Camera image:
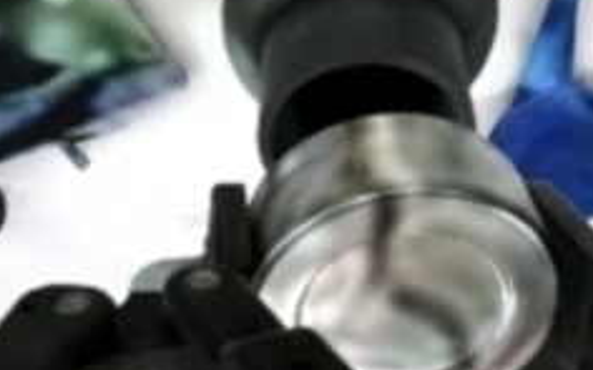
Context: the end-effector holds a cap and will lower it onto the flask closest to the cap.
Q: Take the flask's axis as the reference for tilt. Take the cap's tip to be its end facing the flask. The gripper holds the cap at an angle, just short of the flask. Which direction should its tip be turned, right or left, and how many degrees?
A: Right, 6 degrees
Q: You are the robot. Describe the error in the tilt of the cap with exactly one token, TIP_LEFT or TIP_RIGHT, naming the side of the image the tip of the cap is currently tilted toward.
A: TIP_LEFT
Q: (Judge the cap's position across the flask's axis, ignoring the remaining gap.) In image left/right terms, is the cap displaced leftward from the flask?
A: No
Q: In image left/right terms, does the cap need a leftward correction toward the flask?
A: Yes
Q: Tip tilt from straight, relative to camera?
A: 7° away from the camera.
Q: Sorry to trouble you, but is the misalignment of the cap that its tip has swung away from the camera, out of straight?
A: Yes
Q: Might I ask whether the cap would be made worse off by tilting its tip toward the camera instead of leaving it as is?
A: No
